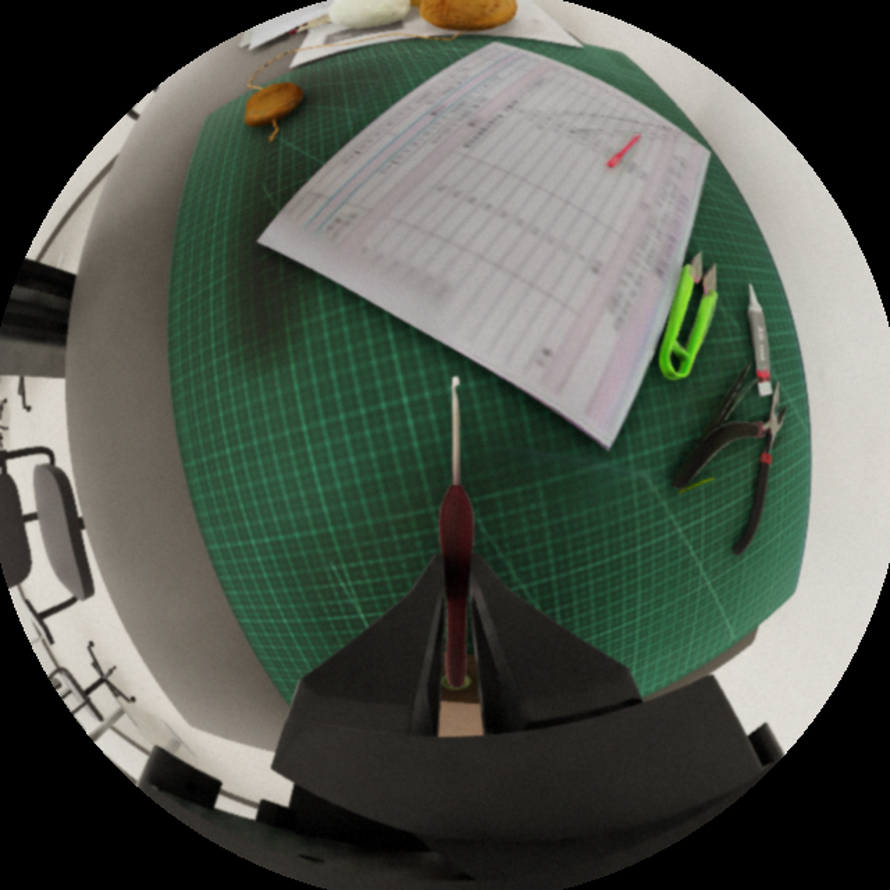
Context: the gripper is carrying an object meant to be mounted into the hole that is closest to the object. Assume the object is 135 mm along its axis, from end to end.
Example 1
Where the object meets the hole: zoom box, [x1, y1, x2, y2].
[380, 600, 520, 740]
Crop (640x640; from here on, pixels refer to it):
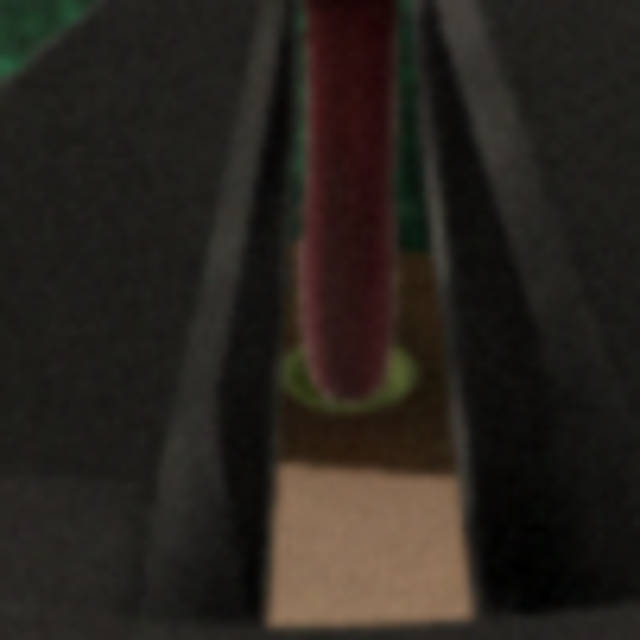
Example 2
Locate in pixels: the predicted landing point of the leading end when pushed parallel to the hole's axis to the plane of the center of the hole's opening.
(348, 407)
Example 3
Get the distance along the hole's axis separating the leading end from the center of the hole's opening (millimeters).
2.9
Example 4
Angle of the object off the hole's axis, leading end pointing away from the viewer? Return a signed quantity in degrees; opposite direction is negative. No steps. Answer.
4
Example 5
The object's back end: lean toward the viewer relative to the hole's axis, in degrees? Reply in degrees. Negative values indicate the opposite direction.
4
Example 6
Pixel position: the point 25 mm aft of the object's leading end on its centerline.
(350, 235)
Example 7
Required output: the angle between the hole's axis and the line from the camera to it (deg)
43
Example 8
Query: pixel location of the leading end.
(349, 390)
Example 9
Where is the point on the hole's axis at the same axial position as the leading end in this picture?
(349, 355)
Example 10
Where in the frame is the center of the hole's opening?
(348, 372)
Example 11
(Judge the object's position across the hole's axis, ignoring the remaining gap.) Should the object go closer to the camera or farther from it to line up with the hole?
Farther
